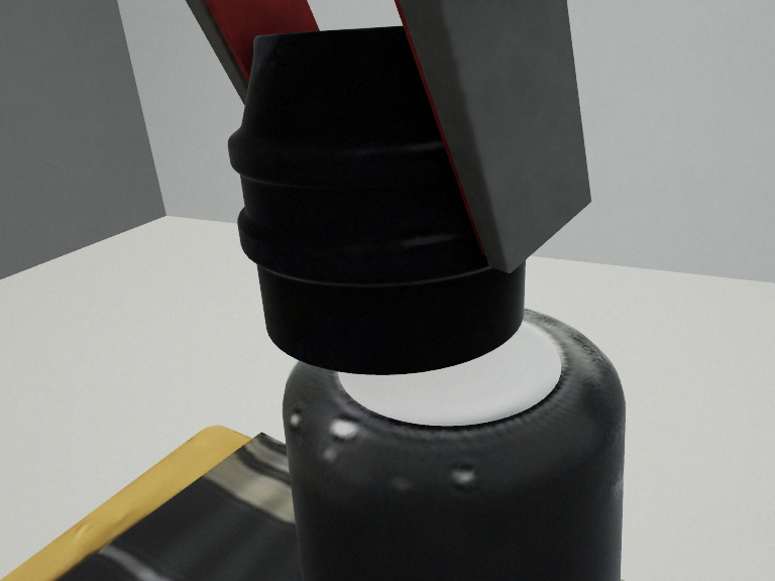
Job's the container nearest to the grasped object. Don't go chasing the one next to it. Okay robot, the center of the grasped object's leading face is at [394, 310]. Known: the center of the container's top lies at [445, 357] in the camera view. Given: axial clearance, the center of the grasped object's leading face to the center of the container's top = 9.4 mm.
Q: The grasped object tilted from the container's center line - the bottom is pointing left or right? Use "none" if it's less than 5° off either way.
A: none

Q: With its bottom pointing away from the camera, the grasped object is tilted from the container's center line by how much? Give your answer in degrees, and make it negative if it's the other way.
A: -1

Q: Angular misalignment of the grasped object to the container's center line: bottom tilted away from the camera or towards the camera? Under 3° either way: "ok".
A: ok

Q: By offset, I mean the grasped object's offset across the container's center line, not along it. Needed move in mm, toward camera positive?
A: 7 mm

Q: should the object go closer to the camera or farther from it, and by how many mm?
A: closer to the camera, 7 mm
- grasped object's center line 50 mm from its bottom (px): [381, 87]
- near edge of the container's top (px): [457, 450]
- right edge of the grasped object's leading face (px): [521, 305]
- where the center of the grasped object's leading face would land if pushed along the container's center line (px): [396, 345]
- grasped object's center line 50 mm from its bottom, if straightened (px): [377, 87]
